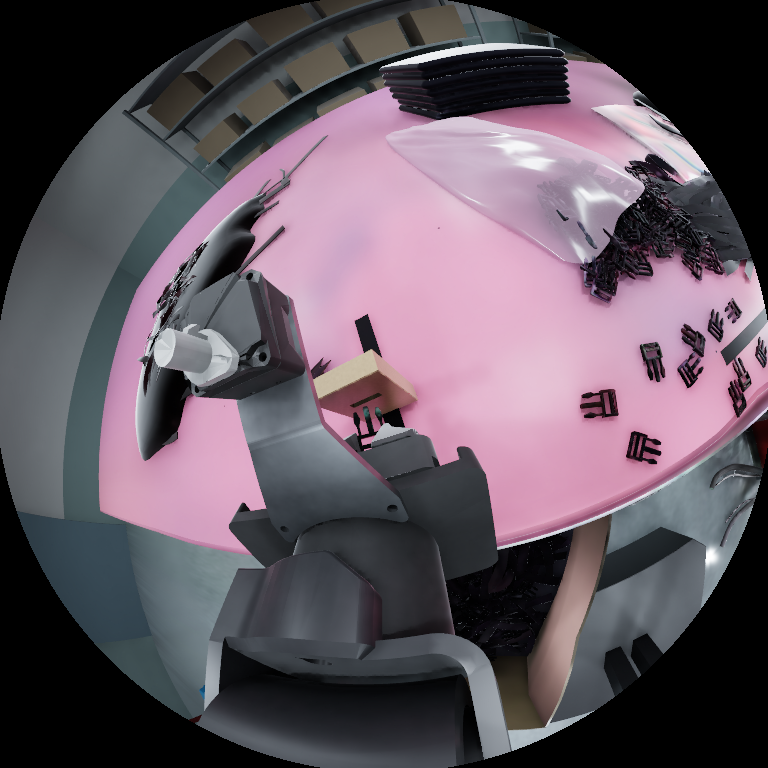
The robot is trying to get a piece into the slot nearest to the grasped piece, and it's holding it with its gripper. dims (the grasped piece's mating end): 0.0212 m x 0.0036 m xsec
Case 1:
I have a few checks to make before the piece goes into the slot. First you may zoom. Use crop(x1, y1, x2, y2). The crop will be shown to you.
crop(310, 350, 410, 450)
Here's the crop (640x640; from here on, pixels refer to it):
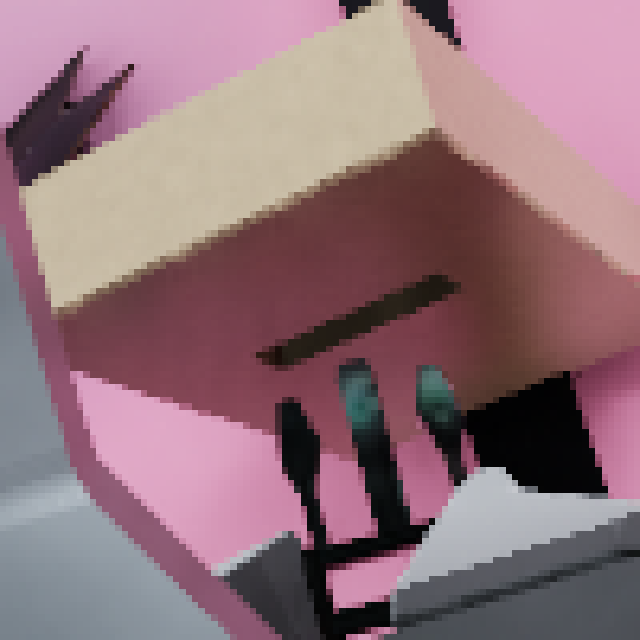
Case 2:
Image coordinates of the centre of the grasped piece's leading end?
x=351, y=364
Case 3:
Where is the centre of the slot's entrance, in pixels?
x=357, y=323
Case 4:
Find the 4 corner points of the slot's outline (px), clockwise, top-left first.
x=249, y=357, x=438, y=272, x=466, y=288, x=282, y=370
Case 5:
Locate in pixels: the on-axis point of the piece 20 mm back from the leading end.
x=395, y=529
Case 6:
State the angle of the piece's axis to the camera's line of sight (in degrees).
70.8°
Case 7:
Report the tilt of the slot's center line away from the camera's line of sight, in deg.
69.0°
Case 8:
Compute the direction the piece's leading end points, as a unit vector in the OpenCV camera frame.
[-0.26, -0.88, 0.39]
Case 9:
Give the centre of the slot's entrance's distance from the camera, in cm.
20.0 cm
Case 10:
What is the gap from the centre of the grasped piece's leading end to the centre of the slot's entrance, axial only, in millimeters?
5.0 mm
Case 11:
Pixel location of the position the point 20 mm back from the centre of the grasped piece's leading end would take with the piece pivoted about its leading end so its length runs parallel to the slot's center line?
x=397, y=528
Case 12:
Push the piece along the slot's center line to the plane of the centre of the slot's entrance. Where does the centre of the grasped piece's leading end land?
x=341, y=325
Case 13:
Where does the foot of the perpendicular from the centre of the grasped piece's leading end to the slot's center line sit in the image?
x=368, y=362
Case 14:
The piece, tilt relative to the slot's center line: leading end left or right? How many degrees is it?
right, 0.8°
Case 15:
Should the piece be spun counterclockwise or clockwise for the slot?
Counterclockwise
